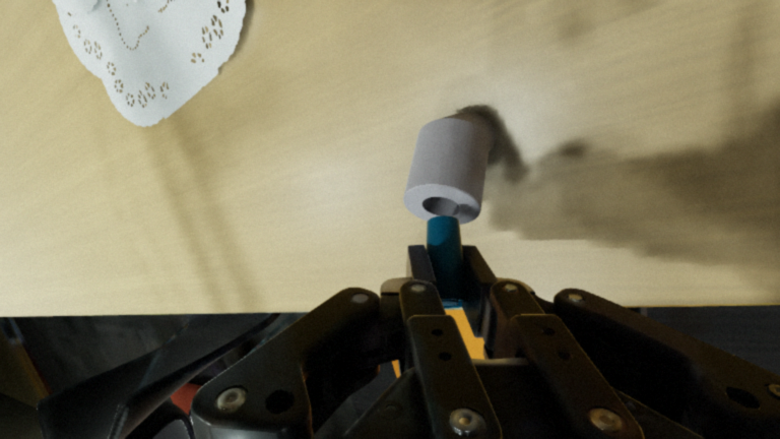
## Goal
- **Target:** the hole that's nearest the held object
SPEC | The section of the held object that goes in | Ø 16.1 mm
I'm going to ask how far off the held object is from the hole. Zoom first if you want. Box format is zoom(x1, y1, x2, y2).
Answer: zoom(350, 140, 510, 300)
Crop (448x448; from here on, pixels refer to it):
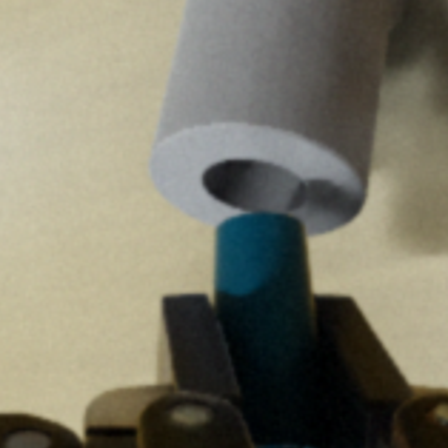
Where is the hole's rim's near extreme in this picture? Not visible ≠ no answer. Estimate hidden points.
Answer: (259, 160)
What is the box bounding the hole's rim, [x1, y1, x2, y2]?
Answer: [202, 159, 308, 213]
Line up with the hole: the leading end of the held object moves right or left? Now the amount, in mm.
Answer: Left, 1.9 mm
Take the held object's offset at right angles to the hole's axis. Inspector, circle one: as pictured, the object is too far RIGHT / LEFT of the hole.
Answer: Right
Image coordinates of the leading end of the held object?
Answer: (260, 229)
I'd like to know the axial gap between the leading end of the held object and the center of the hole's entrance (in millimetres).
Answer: 9.2 mm
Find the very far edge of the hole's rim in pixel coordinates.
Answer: (250, 212)
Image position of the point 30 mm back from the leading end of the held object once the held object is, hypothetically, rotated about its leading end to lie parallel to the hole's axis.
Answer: (227, 415)
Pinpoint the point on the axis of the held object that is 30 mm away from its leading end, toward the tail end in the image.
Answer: (267, 422)
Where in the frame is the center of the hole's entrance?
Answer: (254, 187)
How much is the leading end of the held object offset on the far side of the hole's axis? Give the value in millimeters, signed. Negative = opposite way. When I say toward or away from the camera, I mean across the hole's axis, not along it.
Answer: -3.9
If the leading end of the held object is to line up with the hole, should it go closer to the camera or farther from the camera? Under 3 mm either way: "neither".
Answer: Farther
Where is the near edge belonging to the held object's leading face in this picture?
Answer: (264, 210)
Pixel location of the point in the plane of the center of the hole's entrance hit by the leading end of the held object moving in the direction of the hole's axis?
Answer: (269, 177)
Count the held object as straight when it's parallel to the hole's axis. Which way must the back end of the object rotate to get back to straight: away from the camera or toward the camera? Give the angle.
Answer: Toward the camera, 3°
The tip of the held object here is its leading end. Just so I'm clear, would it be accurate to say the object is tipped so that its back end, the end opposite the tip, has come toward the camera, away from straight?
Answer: No
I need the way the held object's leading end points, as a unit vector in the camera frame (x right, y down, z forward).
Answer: [0.02, -0.92, 0.40]
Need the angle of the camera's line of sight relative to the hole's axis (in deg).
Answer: 61°
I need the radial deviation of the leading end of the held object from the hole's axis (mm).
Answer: 4.3 mm
